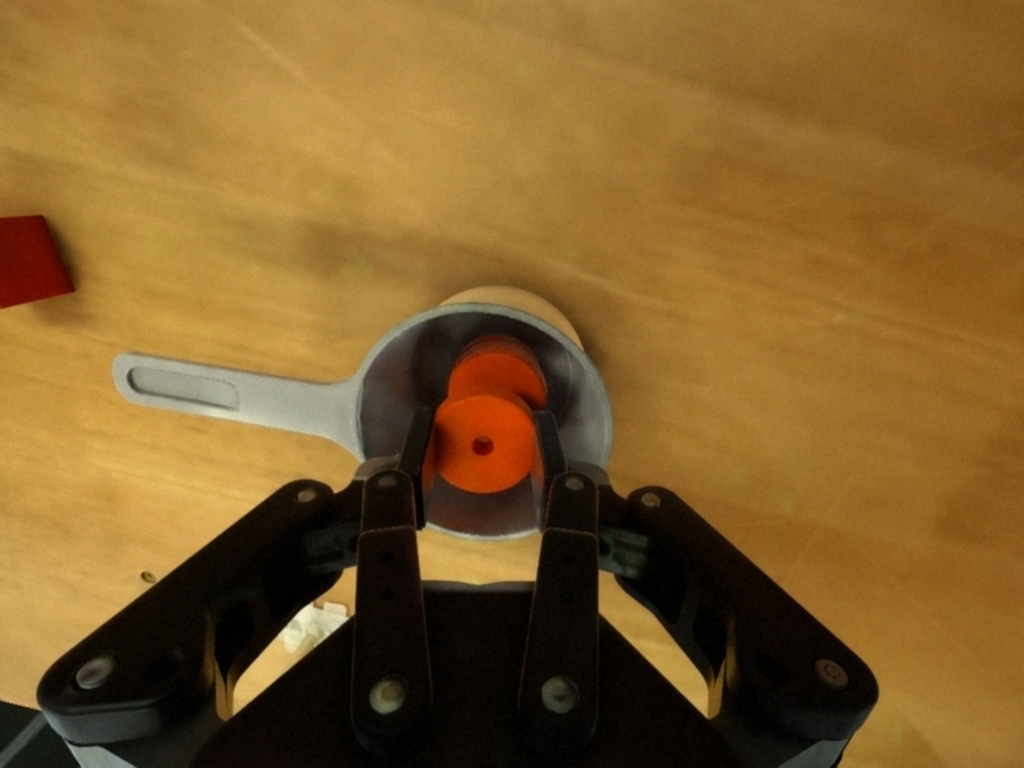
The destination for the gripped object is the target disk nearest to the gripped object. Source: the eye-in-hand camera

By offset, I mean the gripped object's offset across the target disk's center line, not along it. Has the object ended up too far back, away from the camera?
Yes
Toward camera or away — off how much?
6.4 mm away from the camera.
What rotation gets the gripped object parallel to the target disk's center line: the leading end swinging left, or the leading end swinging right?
Right
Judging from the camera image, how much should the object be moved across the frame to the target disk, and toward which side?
1.0 mm toward the right
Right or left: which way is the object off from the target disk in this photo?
It's off to the left.
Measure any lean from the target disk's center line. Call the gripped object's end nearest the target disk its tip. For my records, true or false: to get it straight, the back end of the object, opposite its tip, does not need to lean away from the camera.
False
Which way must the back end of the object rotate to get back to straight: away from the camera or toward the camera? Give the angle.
Away from the camera, 2°
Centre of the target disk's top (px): (496, 400)
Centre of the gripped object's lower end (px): (484, 432)
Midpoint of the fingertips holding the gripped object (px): (484, 431)
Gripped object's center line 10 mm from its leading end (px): (483, 446)
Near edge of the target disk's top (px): (509, 354)
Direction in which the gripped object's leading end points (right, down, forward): [-0.03, -0.37, 0.93]
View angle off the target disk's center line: 25°
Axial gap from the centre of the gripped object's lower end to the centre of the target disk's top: 15.0 mm
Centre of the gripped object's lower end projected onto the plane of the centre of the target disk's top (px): (489, 414)
